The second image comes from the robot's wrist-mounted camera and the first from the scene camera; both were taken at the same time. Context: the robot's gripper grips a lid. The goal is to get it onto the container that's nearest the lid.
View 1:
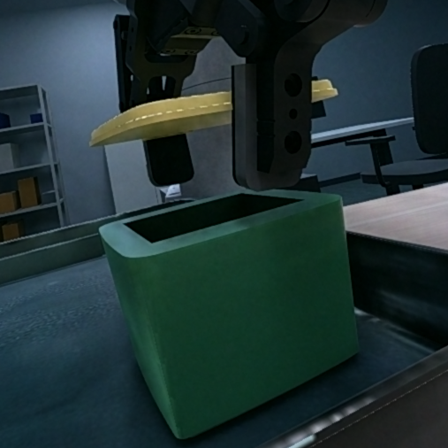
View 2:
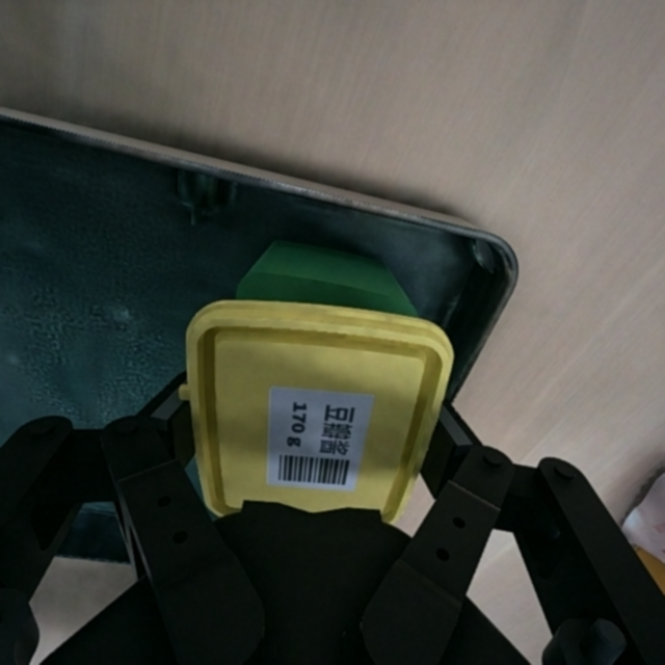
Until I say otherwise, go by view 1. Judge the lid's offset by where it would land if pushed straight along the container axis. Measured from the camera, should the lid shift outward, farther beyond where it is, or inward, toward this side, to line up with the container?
Inward
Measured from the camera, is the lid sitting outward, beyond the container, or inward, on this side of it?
Outward
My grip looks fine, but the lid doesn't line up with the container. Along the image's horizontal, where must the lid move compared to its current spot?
To the left of it.
